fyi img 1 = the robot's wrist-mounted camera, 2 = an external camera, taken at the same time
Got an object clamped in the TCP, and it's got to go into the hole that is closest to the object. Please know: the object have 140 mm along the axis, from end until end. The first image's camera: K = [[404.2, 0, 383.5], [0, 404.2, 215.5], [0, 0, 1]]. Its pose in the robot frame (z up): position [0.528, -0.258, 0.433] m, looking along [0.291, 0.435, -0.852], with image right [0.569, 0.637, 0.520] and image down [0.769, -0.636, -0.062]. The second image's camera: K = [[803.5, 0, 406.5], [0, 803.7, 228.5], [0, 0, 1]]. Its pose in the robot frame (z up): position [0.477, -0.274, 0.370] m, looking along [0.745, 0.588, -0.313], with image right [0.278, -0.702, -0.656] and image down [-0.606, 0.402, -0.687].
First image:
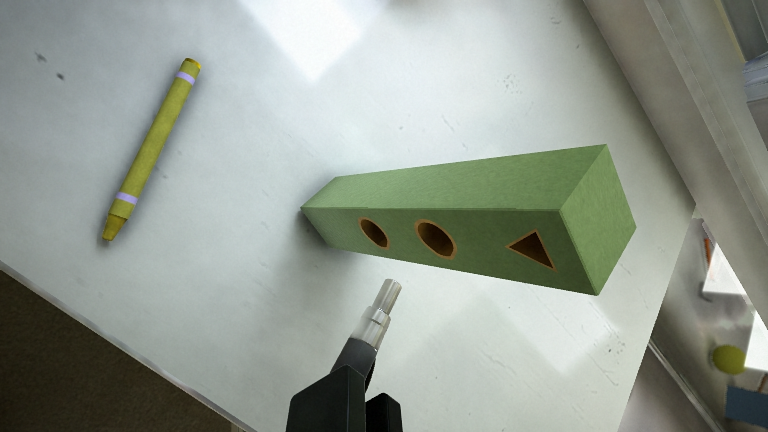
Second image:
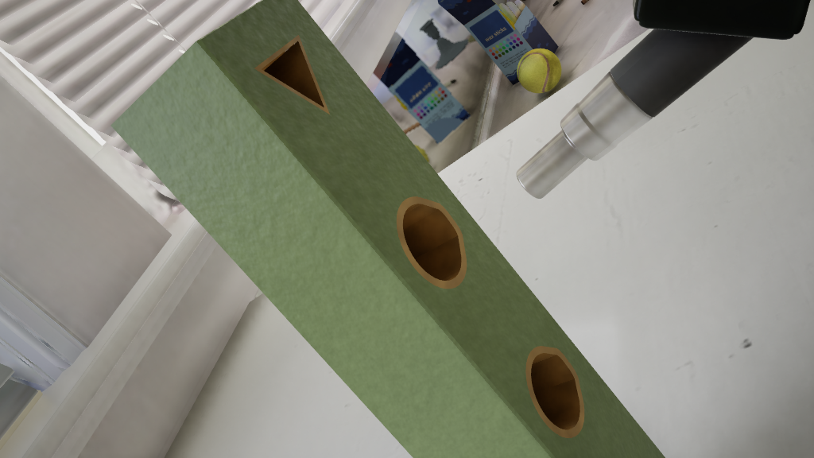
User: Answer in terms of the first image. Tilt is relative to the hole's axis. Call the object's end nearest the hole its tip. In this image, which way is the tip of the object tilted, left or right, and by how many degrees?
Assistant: Left, 14 degrees
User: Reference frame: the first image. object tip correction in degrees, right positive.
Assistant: 14
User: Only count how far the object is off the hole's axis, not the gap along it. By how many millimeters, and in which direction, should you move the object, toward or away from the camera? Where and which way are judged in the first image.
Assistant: 2.0 mm away from the camera
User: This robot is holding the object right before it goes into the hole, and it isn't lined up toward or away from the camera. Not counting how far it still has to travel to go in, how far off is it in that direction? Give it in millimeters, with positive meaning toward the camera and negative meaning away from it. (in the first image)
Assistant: +2.0 mm
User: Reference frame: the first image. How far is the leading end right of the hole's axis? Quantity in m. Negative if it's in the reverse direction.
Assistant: -0.0009
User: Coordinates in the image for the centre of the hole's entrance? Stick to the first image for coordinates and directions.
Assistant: (435, 239)
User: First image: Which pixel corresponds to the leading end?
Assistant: (393, 283)
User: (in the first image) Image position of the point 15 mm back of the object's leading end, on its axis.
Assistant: (373, 324)
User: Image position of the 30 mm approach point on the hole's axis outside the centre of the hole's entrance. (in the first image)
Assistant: (381, 301)
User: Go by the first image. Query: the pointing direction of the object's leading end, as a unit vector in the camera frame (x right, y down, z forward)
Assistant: [0.43, -0.77, 0.48]
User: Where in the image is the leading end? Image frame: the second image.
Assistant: (528, 185)
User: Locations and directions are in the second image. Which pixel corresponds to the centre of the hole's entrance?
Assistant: (433, 240)
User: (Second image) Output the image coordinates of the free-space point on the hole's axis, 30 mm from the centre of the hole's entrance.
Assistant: (566, 168)
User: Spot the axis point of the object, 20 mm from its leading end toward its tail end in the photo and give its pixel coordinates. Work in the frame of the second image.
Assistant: (621, 103)
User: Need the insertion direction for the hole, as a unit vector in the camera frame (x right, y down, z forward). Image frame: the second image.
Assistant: [-0.70, 0.40, 0.59]
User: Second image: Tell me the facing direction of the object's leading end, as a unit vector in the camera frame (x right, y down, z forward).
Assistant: [-0.65, 0.61, 0.46]
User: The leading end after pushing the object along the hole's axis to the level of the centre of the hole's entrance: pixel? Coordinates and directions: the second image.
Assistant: (426, 241)
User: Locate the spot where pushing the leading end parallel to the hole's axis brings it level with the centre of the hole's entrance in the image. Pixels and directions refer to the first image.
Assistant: (435, 236)
